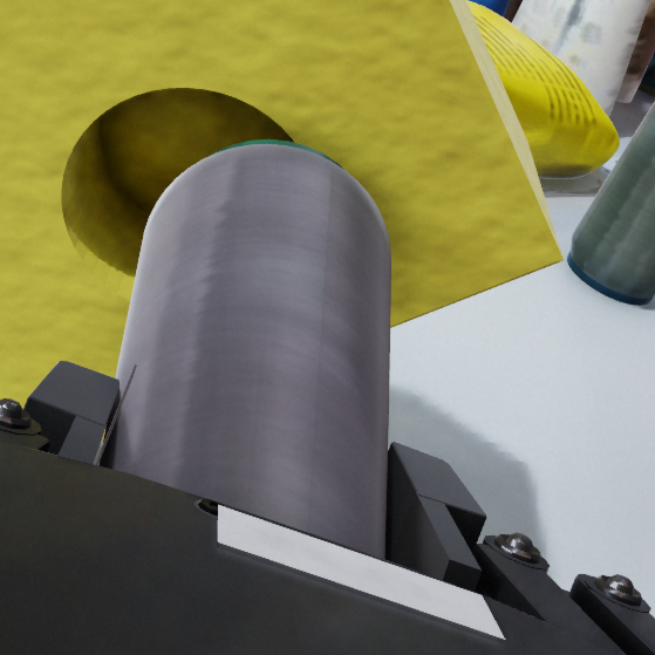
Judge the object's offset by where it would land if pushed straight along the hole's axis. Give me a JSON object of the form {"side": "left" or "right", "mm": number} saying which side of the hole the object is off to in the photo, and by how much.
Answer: {"side": "right", "mm": 13.7}

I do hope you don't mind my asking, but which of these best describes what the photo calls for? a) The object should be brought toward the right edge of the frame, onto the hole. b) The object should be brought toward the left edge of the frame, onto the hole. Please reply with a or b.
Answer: b

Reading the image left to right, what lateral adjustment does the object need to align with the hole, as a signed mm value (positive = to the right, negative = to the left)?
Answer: -13.7 mm

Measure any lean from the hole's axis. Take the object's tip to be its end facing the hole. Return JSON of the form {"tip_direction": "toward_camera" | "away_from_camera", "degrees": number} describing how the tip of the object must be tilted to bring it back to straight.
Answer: {"tip_direction": "toward_camera", "degrees": 6}

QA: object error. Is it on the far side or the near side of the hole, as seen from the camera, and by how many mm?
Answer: Far side, 0.7 mm
